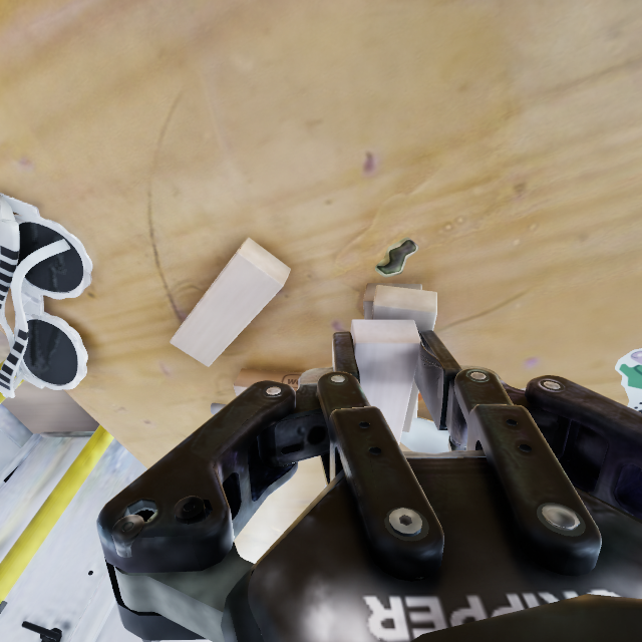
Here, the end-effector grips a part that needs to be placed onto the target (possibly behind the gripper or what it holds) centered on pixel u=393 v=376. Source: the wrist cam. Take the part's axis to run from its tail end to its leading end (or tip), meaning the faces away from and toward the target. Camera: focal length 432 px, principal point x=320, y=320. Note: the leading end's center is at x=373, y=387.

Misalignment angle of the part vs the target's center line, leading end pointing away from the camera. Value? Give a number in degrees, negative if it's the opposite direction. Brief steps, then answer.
If it were straight, the part would be seen about 48° from end-on
It's seen about 47° from end-on
Its tail end leans 48 - 47 = 1° toward the camera, so its leading end points away from the camera
Final answer: 1
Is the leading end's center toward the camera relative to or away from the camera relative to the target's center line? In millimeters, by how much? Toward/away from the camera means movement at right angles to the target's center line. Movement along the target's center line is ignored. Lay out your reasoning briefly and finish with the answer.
Leading end at x=373, y=387, target at x=393, y=376
Gap along the axis ≈ 4.4 mm
Pushed straight on, it lands at x=374, y=379
Its miss has a component of 5.7 px away from the camera
Scale that way ≈ 1.56 px/mm
Offset = 5.7 / 1.56 = 3.7 mm
Final answer: Away, 3.7 mm
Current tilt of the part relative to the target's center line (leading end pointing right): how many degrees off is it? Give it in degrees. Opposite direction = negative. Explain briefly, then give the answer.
Leading end at x=373, y=387
10 mm back along its center line: x=376, y=404
If it were straight, that would be at x=370, y=404
The difference has a component of 5.4 px right
At about 2.4 px/mm, that's 5.4 / 2.4 = 2.3 mm
Its tail end leans asin(2.3 / 10) = 13° that way, so its leading end points left
Final answer: -13
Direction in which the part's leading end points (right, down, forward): [-0.03, -0.61, 0.79]
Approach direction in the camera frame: [0.20, -0.62, 0.76]
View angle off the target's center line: 46°
